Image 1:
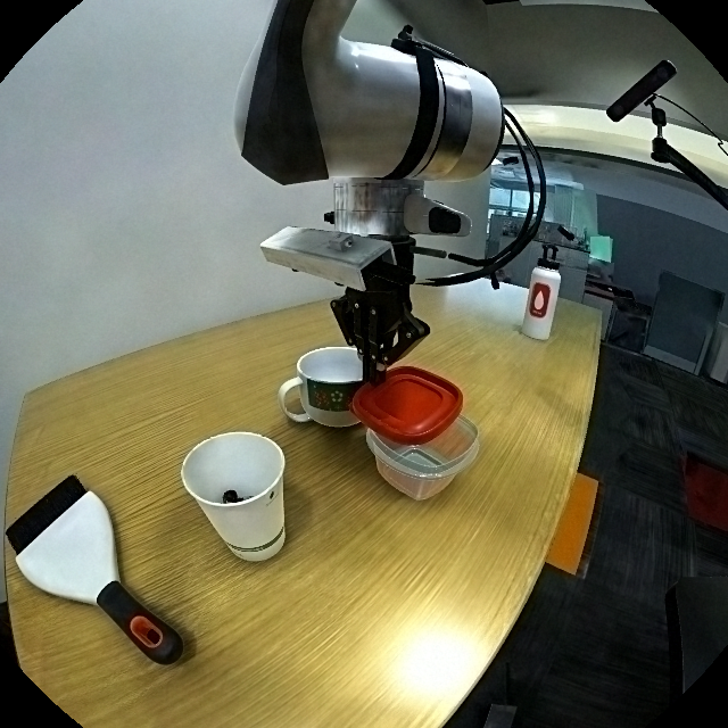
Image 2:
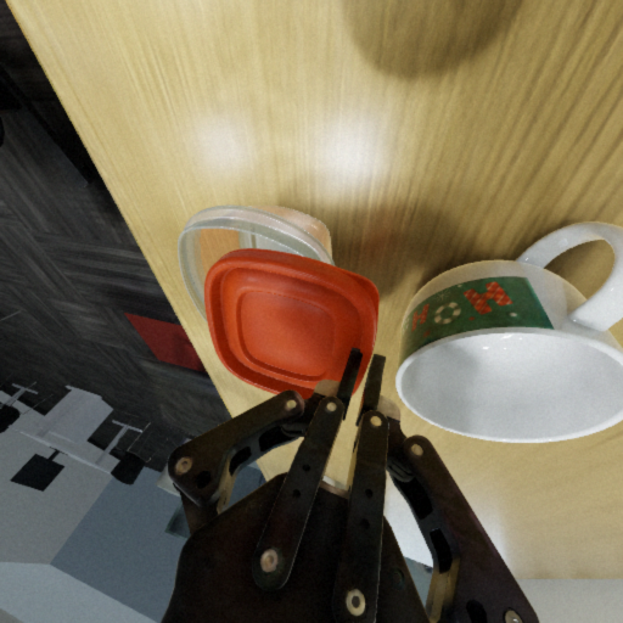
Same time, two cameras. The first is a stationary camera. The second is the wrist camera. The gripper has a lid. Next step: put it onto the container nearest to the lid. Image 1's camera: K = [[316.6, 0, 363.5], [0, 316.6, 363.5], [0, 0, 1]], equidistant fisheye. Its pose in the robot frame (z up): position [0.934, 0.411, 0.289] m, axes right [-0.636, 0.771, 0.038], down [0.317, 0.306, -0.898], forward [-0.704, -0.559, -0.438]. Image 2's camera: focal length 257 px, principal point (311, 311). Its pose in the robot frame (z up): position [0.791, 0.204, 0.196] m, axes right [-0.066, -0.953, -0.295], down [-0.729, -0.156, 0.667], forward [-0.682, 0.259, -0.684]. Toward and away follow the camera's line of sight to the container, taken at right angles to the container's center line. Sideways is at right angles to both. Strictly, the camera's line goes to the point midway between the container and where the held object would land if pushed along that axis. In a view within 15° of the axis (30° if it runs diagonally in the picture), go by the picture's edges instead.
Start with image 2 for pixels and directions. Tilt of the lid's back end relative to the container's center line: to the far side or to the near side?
near side
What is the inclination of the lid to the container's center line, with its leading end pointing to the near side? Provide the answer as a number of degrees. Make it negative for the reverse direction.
-8
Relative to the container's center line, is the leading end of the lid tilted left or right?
right
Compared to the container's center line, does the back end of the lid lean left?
yes
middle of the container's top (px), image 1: (426, 428)
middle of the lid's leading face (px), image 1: (406, 404)
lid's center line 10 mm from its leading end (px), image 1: (406, 398)
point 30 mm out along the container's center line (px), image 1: (430, 405)
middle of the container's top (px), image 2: (251, 302)
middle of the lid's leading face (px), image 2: (290, 330)
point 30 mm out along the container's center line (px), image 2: (230, 332)
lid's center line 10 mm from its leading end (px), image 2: (285, 340)
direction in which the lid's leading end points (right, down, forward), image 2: [0.30, -0.54, 0.79]
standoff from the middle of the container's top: 12 mm
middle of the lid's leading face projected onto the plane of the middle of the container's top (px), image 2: (296, 318)
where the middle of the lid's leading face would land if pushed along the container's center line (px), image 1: (405, 413)
